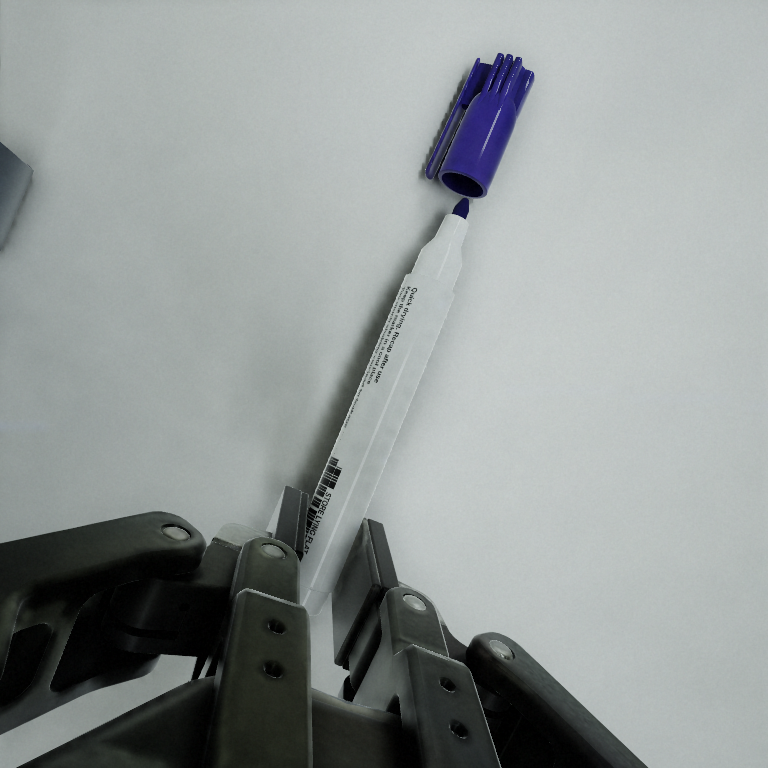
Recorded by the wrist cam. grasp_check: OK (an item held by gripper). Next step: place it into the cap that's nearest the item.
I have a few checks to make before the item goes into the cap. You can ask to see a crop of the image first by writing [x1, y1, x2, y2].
[380, 140, 520, 280]
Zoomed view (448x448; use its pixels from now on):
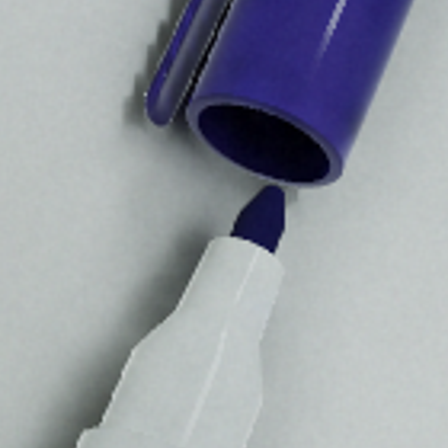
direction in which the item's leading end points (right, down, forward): [0.38, -0.92, 0.13]
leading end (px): (276, 186)

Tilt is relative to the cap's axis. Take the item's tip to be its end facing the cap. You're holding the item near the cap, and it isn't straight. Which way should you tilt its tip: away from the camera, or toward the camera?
toward

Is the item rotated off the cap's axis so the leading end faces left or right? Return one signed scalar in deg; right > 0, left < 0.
-0.6

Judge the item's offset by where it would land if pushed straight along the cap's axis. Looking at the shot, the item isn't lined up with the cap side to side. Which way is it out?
Right

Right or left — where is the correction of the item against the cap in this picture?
Left
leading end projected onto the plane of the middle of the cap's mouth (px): (296, 139)
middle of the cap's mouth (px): (263, 144)

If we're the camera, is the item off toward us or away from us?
toward us

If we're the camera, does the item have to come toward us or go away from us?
away from us
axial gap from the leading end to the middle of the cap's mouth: 4.7 mm
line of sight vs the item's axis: 63.1°
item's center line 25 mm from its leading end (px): (173, 433)
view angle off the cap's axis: 67.1°
